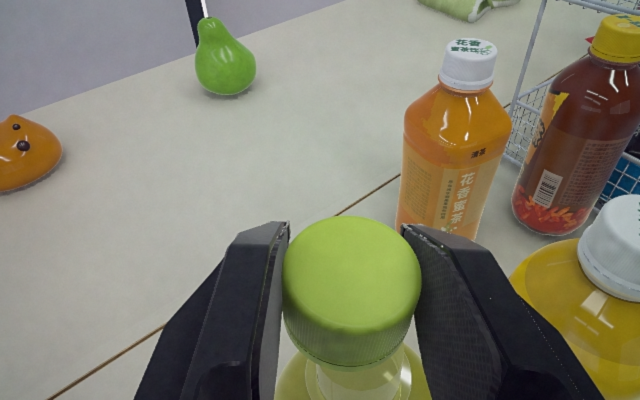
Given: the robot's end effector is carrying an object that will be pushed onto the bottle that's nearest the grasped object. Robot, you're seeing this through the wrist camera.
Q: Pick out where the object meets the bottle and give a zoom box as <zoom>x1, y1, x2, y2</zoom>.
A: <zoom>240, 190, 450, 400</zoom>
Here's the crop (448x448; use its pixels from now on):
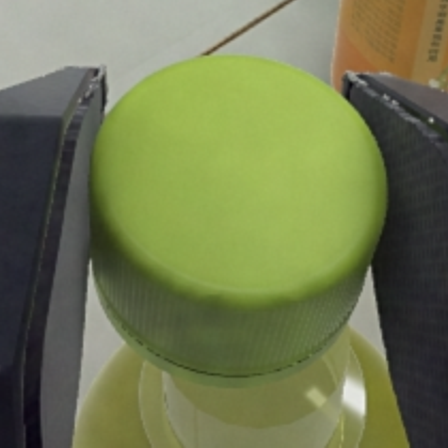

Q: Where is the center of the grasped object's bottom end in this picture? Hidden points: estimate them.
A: (225, 255)

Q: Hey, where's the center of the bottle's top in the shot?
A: (254, 331)

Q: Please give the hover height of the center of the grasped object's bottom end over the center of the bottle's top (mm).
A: 20.2

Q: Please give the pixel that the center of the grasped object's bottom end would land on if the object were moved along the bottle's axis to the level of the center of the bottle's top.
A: (226, 343)

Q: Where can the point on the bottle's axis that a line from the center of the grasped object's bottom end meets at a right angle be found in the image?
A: (256, 243)

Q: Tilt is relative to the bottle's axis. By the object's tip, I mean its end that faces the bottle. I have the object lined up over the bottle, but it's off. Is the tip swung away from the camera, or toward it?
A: Away from the camera.

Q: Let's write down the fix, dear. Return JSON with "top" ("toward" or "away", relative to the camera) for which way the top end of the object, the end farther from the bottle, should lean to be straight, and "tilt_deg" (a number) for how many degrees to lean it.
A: {"top": "away", "tilt_deg": 2}

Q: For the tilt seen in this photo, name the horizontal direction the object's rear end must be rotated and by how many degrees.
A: Left, 5°

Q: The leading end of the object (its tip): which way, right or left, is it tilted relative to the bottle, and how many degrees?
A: Left, 5°

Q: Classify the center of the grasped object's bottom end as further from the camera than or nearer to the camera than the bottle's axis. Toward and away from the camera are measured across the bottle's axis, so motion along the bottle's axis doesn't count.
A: nearer

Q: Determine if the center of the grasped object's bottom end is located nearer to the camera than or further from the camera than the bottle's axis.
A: nearer

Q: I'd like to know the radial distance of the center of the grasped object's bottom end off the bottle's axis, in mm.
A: 3.8
